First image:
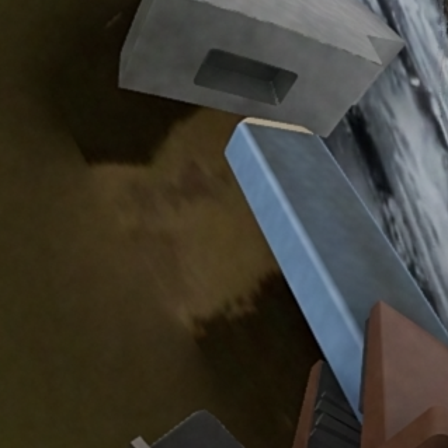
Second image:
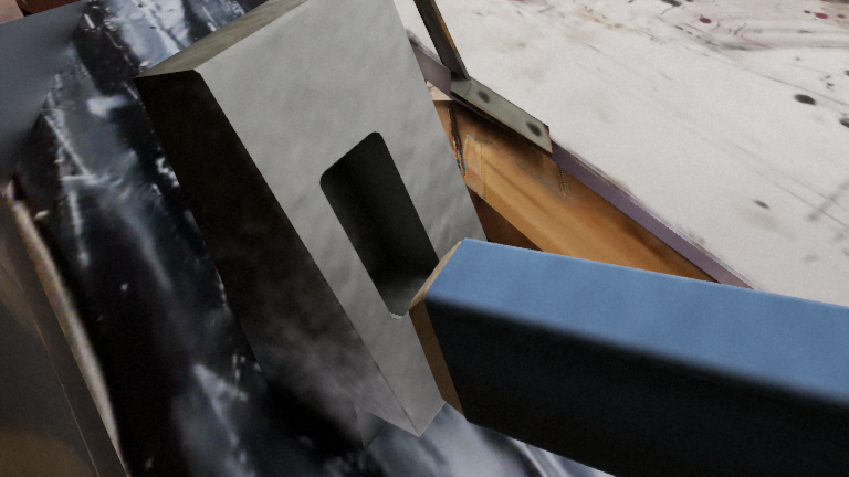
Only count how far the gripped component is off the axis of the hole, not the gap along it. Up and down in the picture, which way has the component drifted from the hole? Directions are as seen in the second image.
Down
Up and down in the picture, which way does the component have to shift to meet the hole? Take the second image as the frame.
Up
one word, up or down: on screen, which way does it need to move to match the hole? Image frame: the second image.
up
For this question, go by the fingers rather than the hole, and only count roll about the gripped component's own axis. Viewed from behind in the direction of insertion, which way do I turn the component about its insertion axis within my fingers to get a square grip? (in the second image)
Clockwise
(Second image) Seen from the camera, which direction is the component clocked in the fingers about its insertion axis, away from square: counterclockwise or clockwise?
counterclockwise
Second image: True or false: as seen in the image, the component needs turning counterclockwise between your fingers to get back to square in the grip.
False
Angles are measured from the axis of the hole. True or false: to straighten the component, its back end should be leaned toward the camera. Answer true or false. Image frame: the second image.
true
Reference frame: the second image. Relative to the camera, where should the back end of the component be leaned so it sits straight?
Toward the camera
